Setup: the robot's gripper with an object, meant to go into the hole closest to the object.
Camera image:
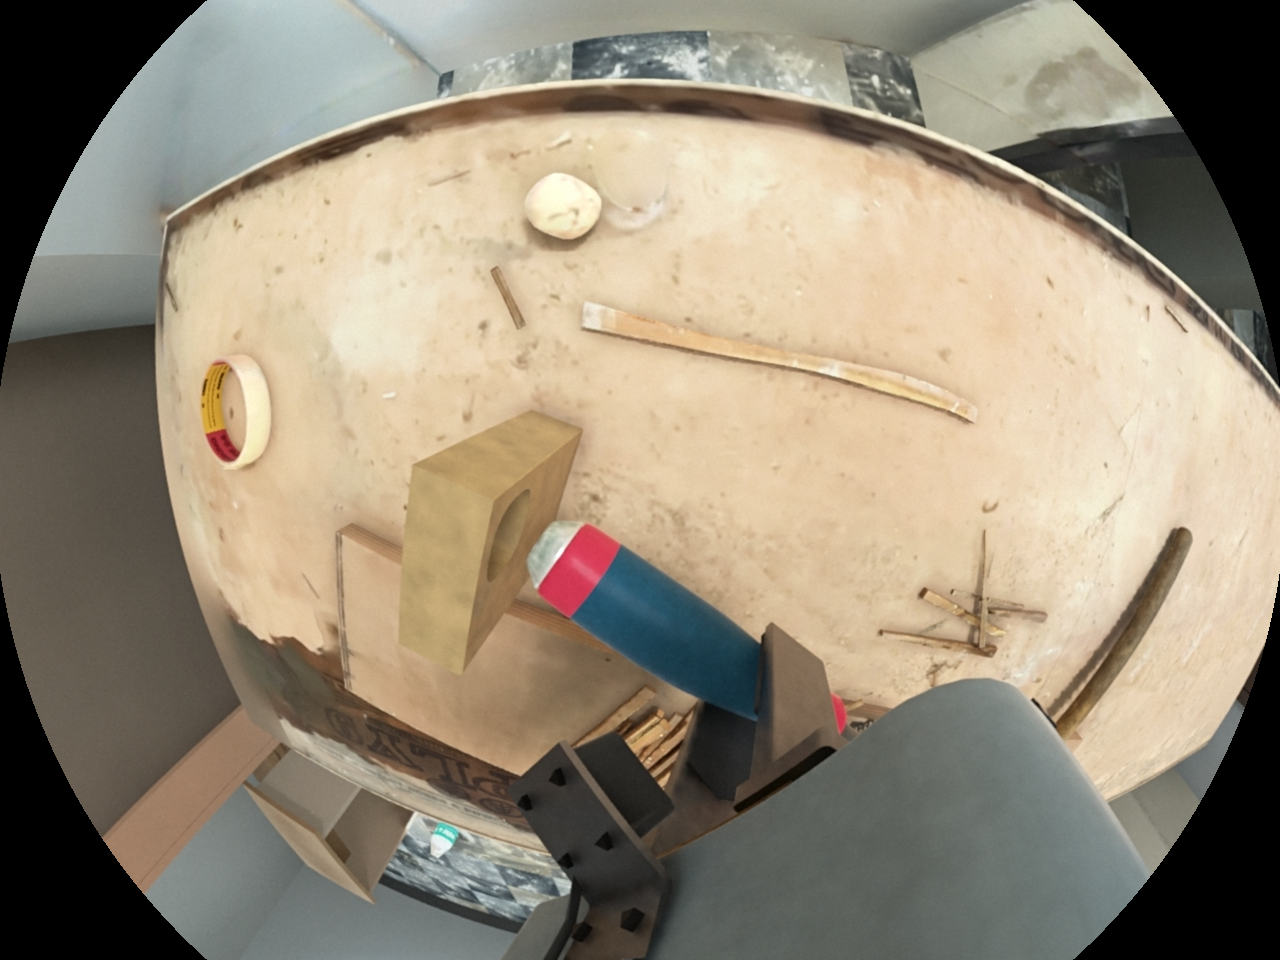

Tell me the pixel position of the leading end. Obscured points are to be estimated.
(538, 539)

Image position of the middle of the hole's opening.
(509, 535)

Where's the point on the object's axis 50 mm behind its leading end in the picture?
(650, 618)

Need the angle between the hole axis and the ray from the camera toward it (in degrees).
76°

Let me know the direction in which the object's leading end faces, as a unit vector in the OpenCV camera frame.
[-0.81, -0.59, -0.03]

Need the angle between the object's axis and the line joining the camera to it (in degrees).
86°

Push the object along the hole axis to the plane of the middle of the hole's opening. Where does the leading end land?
(512, 528)

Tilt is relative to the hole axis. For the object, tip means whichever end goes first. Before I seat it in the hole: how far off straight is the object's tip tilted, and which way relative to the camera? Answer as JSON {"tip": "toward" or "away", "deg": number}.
{"tip": "toward", "deg": 6}

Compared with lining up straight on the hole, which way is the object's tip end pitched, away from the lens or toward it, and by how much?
Toward the lens, 6°

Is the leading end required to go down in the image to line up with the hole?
Yes

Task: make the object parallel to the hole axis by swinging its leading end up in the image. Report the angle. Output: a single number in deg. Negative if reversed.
-14
